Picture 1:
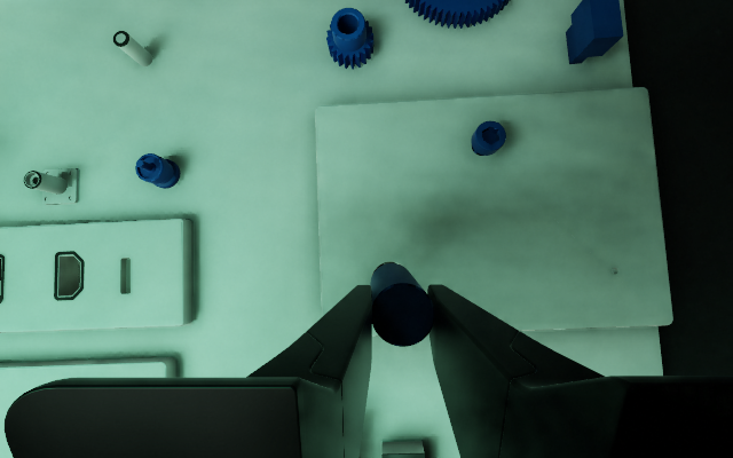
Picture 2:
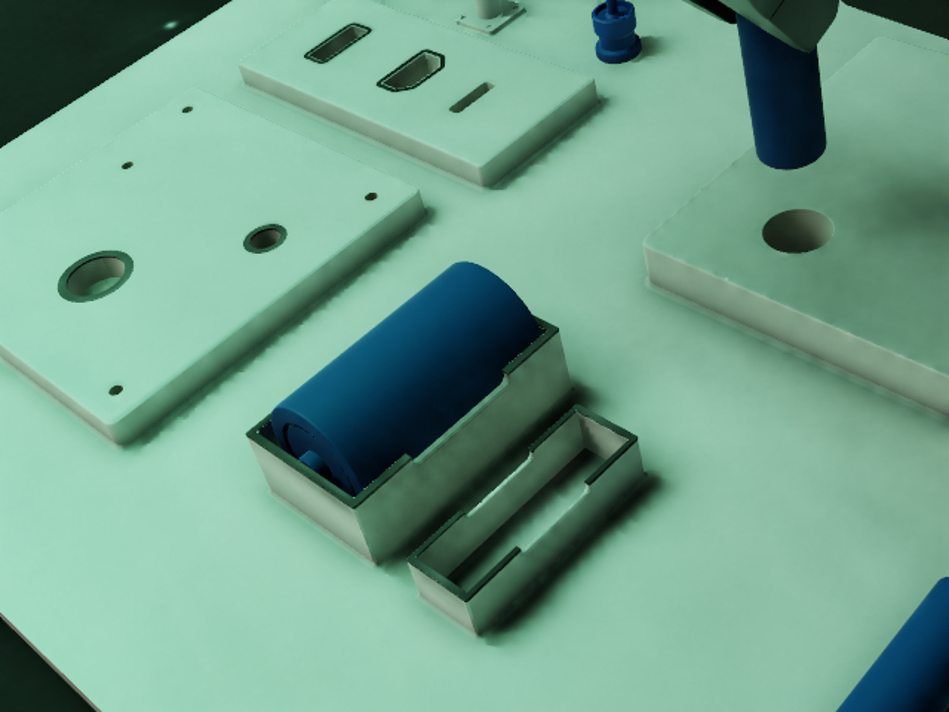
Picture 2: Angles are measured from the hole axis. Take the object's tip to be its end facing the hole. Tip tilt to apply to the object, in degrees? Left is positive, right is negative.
+2°

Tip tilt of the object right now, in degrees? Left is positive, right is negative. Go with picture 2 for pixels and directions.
-2°

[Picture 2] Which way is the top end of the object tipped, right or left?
It's tipped left.

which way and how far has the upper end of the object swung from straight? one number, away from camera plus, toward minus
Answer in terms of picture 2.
-6°
